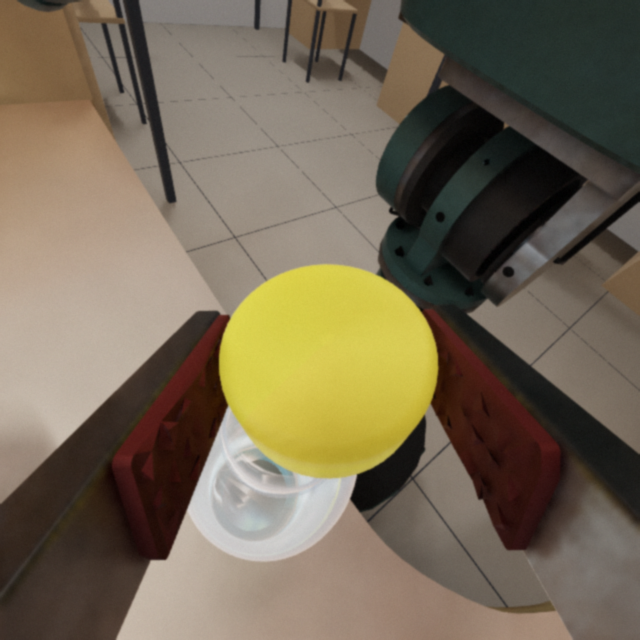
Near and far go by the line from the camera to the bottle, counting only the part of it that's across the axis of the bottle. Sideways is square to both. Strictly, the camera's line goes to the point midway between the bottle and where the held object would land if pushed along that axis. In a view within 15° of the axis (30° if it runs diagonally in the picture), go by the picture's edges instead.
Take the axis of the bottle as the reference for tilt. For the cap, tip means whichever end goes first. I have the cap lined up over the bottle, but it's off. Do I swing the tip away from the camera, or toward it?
Toward the camera.
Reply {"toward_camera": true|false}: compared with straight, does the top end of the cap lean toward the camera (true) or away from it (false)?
{"toward_camera": true}
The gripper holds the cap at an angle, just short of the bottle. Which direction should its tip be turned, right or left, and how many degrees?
Left, 11 degrees
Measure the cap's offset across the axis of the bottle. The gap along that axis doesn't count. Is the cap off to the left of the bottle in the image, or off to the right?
It's off to the right.
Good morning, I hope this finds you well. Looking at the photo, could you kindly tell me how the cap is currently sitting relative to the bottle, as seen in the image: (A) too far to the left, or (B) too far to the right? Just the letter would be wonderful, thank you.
B
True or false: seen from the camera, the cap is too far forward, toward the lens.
False
